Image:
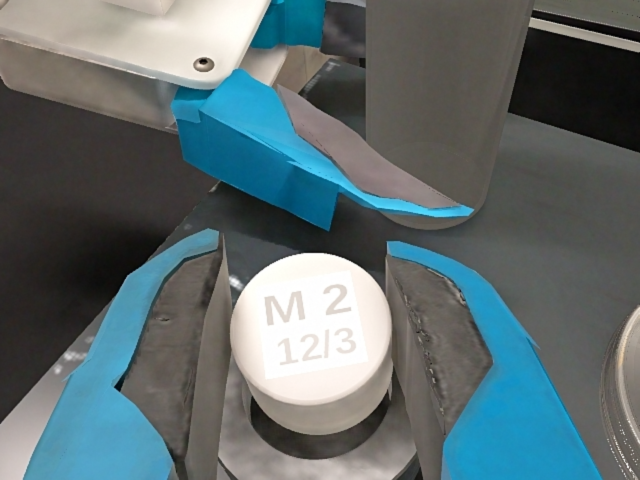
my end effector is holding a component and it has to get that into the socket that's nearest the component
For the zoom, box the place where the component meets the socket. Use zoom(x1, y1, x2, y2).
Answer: zoom(120, 200, 400, 480)
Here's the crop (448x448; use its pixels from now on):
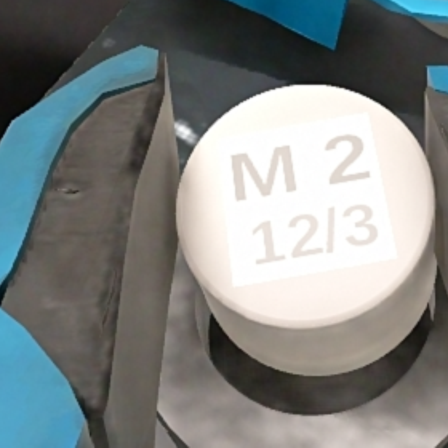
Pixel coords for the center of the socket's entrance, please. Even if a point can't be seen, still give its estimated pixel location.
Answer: [314, 293]
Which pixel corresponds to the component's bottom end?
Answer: [318, 254]
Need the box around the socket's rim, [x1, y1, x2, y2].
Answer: [195, 188, 434, 415]
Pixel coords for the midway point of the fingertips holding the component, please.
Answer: [304, 113]
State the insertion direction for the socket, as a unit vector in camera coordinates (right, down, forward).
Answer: [0.06, 0.60, 0.80]
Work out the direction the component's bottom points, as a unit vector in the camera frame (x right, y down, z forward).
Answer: [0.08, 0.50, 0.86]
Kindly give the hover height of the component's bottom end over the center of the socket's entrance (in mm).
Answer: 10.1 mm
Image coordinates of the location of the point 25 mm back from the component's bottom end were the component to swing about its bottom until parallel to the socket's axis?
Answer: [308, 183]
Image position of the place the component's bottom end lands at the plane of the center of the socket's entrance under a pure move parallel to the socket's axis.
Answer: [322, 278]
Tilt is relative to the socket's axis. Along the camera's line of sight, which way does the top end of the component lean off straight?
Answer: Toward the camera
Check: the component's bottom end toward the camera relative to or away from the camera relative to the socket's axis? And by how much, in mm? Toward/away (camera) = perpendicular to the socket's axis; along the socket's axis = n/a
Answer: Away, 2.6 mm
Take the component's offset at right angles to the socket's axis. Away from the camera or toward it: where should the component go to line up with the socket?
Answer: Toward it
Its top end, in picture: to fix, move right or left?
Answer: right
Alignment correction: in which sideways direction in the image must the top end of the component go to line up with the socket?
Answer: Right
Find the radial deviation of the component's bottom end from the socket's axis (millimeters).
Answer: 3.2 mm
